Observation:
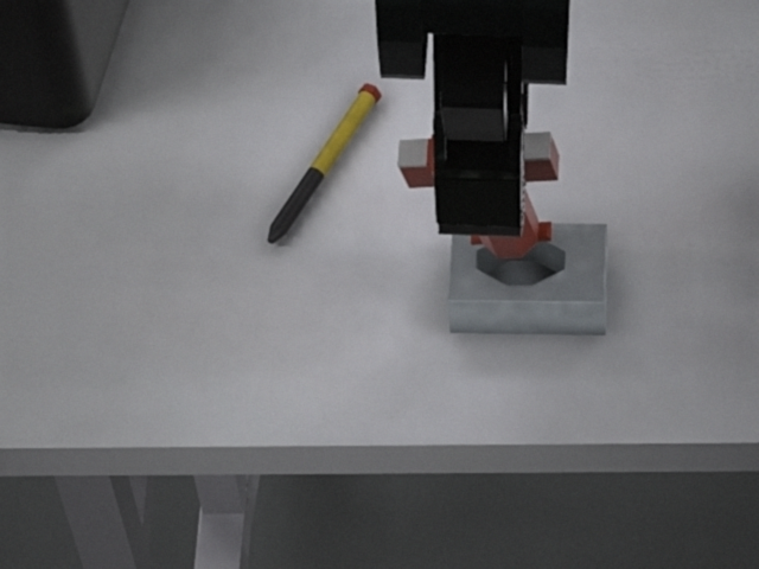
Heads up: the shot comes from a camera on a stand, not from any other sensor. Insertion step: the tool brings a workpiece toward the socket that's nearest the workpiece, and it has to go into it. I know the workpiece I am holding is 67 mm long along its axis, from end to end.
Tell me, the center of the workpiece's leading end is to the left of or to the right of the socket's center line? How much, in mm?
2.4 mm left

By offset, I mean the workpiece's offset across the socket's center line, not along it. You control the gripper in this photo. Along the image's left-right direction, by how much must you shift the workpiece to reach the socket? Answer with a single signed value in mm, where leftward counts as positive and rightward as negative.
-2.4 mm

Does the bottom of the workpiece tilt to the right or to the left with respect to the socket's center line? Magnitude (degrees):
9.7 deg right

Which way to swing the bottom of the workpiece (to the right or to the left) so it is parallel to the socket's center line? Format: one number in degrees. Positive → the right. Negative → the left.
-9.7

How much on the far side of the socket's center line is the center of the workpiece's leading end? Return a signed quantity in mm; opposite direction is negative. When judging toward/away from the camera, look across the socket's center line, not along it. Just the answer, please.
+2.6

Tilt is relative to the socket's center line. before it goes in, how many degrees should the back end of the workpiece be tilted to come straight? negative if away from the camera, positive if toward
-11.5°

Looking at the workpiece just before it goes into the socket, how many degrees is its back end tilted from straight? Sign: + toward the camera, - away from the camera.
+11.5°

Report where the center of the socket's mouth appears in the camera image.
(520,260)

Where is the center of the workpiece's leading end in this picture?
(512,235)

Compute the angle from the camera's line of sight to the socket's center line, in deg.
38.0

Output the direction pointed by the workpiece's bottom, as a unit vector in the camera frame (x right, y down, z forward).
[0.24, 0.42, 0.87]

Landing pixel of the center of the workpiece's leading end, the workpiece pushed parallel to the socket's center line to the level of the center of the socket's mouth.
(513,254)
